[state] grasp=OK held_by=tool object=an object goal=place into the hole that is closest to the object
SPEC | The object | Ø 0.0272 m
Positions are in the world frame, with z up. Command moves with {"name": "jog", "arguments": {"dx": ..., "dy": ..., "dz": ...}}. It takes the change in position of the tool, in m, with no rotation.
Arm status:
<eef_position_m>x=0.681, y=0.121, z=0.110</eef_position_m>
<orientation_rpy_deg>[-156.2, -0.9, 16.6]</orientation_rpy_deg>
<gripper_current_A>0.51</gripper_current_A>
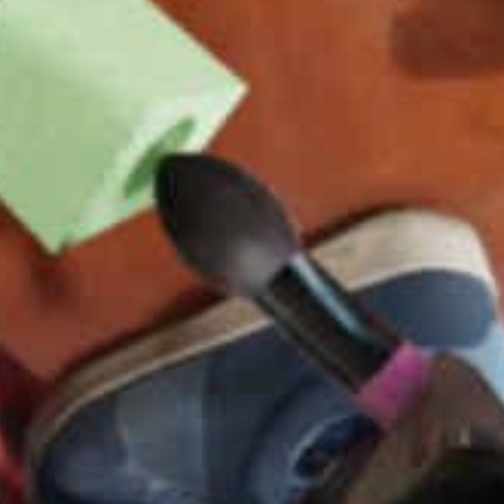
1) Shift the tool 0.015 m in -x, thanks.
{"name": "jog", "arguments": {"dx": -0.015, "dy": 0.000, "dz": 0.000}}

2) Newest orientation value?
[-156.2, -0.9, 16.6]
